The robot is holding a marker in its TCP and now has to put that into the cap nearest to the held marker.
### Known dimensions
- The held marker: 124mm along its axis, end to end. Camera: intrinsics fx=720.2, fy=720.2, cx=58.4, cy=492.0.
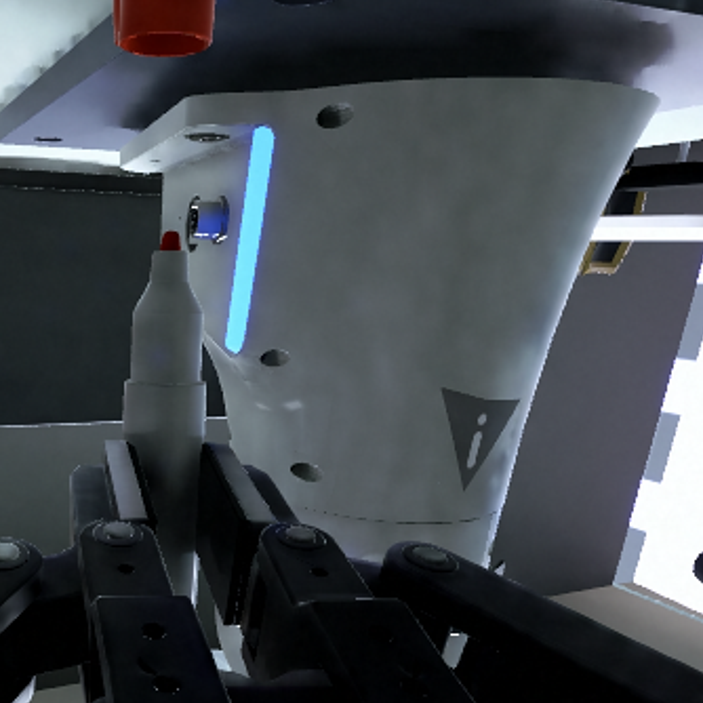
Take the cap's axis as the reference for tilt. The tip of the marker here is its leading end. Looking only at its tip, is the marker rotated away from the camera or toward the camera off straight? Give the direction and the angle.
Away from the camera, 4°

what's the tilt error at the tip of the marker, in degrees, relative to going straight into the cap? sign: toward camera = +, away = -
-4°

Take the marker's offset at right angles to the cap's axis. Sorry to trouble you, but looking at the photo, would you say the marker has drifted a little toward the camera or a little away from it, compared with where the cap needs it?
away

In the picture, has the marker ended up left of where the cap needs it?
No
